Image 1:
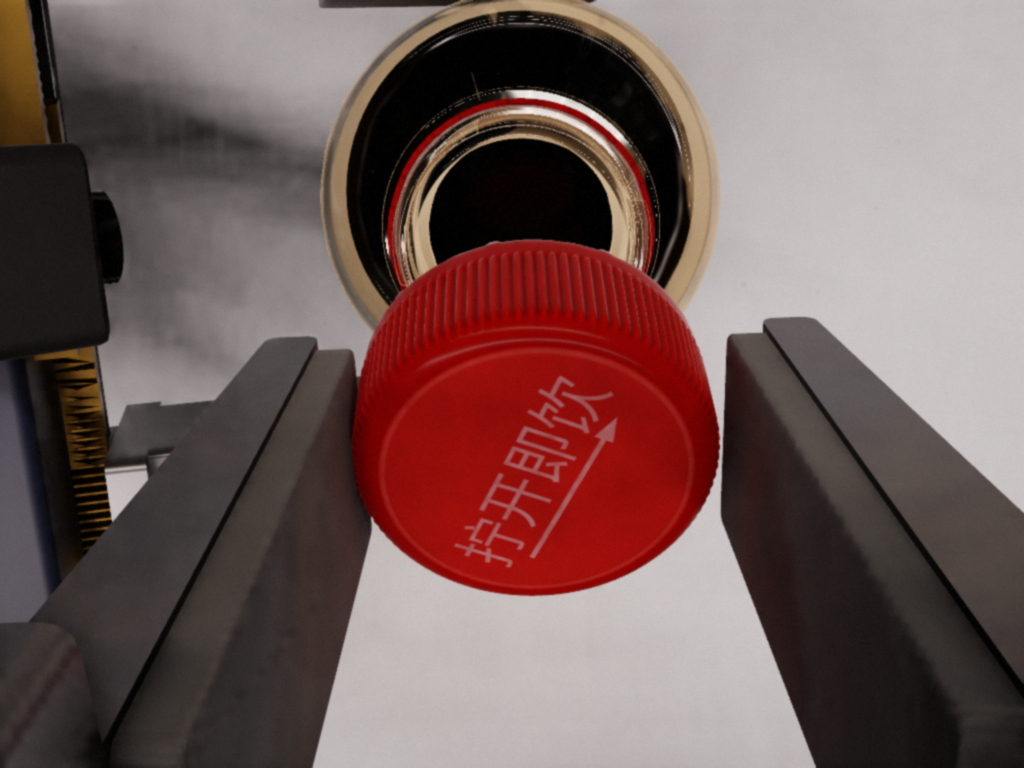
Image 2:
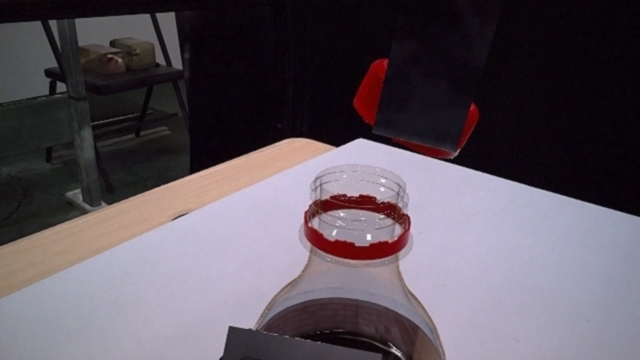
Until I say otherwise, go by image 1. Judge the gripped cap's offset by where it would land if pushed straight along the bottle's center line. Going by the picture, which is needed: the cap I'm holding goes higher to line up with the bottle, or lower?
higher
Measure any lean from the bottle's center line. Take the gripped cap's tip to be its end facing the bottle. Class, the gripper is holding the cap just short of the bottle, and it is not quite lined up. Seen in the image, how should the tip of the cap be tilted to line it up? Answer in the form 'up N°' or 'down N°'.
down 21°
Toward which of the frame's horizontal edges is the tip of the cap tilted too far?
Toward the top edge
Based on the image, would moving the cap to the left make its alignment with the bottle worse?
No
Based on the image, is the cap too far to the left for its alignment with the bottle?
No
